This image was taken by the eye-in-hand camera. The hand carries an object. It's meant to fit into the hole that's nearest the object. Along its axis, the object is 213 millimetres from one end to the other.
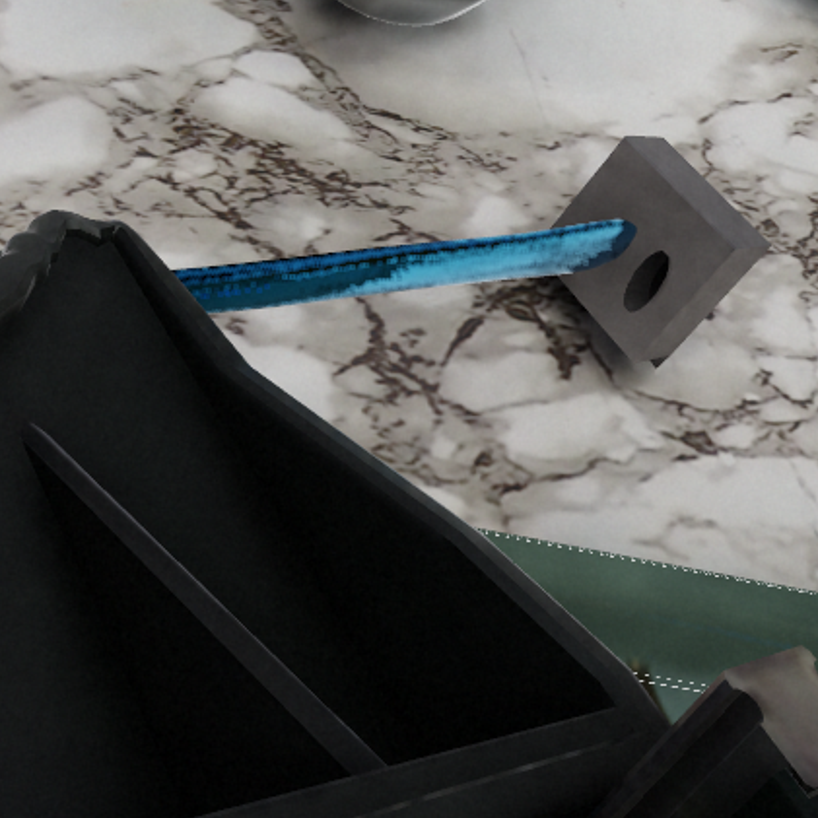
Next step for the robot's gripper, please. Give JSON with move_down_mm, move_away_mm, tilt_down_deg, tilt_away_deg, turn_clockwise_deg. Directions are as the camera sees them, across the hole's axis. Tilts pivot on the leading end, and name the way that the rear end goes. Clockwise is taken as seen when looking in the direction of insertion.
{"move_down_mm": 8.2, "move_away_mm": 5.7, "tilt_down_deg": -1, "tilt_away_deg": 0, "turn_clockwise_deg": 0}
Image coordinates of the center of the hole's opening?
(646,281)
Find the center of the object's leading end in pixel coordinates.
(628,241)
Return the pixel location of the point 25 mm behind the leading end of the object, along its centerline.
(559,248)
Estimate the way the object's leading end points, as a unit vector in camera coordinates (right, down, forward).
[0.64, 0.03, 0.76]
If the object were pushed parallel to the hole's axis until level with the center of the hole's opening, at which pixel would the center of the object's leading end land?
(665,237)
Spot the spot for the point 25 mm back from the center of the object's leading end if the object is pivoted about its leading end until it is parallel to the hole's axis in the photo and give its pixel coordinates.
(558,247)
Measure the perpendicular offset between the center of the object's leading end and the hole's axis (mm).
10 mm
